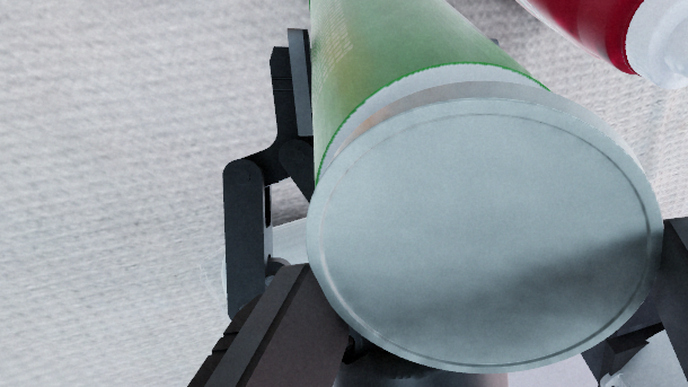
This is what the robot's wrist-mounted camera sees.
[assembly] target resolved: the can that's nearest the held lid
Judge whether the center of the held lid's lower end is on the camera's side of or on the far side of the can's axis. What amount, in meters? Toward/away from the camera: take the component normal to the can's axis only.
0.001 m to the camera's side
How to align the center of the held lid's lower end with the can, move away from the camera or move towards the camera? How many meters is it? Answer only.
0.001 m away
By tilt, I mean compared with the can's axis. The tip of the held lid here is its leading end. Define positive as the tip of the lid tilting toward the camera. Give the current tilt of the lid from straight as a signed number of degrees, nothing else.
-7
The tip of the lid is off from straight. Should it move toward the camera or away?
toward
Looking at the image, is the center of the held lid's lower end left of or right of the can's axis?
right
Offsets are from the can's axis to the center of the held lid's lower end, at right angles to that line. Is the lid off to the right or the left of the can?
It's off to the right.
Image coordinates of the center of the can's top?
[461, 200]
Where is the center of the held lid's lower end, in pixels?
[488, 242]
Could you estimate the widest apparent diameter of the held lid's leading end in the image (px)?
334
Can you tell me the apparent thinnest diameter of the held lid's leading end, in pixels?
266
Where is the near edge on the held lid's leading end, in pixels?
[419, 90]
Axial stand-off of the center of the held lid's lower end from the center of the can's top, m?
0.019 m
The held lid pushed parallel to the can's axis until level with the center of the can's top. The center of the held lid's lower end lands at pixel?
[463, 195]
